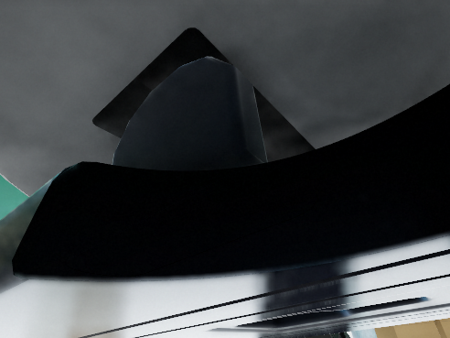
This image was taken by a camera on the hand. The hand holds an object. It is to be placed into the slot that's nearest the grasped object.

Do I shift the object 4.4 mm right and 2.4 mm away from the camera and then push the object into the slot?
No. That move goes the wrong way. Move the object 4.4 mm left and 2.4 mm away from the camera. Then push it straight in.

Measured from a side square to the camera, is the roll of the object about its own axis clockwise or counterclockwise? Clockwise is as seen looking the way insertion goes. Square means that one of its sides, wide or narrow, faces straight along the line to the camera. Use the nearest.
Counterclockwise
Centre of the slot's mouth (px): (259, 168)
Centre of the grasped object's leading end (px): (280, 168)
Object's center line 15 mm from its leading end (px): (296, 235)
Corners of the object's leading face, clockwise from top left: (142, 94), (189, 53), (351, 206), (319, 218)
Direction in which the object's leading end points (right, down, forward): [-0.08, -0.83, 0.55]
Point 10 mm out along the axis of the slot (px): (266, 208)
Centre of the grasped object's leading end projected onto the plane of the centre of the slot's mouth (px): (278, 158)
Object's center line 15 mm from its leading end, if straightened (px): (295, 235)
